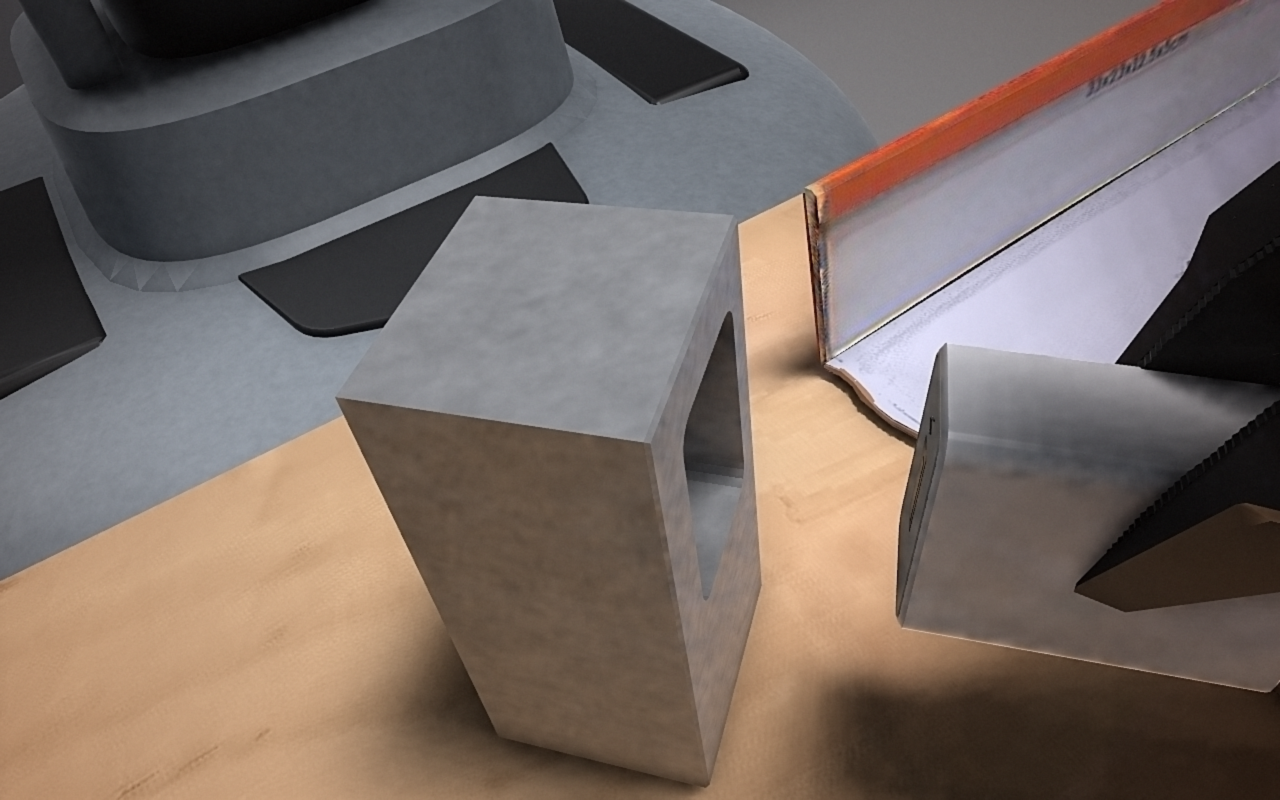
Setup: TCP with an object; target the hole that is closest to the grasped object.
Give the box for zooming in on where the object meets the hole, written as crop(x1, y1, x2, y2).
crop(510, 30, 1280, 800)
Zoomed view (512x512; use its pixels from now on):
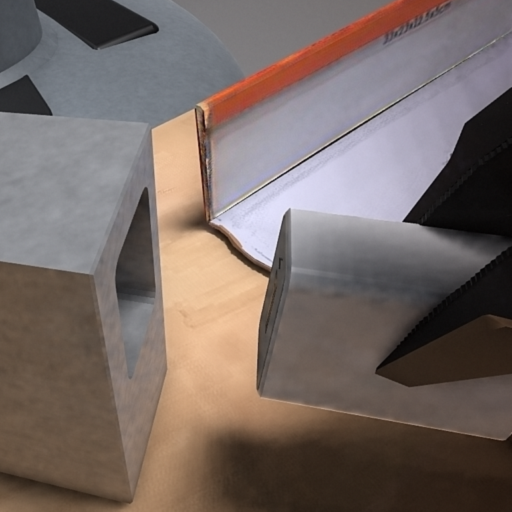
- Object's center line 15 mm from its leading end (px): x=347, y=315
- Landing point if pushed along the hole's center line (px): x=141, y=284
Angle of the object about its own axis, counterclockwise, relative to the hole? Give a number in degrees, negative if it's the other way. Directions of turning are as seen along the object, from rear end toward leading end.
-8
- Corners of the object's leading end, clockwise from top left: x=285, y=199, x=285, y=274, x=254, y=404, x=257, y=325
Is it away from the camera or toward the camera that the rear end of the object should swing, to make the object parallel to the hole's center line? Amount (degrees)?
Toward, 7°
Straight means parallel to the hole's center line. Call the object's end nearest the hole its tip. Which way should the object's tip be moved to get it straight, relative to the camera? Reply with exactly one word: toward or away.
away
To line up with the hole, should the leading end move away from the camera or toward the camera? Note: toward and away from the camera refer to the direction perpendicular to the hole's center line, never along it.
Toward
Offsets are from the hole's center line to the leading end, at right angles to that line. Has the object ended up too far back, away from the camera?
Yes
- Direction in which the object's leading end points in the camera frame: [-0.97, -0.14, 0.18]
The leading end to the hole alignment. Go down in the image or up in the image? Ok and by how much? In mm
0 mm
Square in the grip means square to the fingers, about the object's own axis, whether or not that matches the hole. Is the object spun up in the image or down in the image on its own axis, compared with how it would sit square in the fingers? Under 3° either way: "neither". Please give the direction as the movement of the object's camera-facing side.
Up
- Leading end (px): x=269, y=303
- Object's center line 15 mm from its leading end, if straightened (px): x=348, y=315
